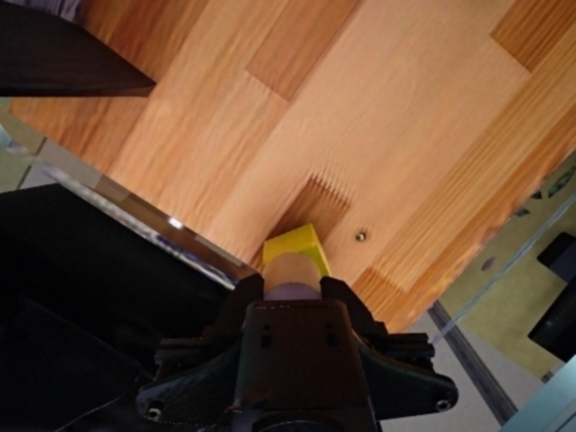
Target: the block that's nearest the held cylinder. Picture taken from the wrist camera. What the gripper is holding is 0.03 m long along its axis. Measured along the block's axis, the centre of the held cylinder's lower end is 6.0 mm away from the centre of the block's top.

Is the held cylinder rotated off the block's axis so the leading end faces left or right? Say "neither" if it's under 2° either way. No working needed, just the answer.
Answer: neither

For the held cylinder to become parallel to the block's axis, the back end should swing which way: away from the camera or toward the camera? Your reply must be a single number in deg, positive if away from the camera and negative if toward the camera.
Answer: -2

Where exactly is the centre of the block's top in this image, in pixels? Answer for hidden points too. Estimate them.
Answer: (298, 275)

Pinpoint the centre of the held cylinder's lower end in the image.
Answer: (291, 277)

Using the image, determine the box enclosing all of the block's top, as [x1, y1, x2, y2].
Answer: [261, 242, 334, 307]

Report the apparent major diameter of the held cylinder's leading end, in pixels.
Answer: 58

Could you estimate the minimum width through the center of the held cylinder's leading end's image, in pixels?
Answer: 51

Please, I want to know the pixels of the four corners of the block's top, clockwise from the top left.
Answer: (261, 263), (315, 242), (334, 287), (283, 307)

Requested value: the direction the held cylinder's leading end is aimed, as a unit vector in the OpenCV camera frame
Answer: [-0.01, -0.35, 0.94]

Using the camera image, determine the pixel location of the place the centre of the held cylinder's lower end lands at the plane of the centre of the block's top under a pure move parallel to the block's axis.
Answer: (290, 272)

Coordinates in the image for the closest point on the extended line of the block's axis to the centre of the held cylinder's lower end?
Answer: (299, 281)
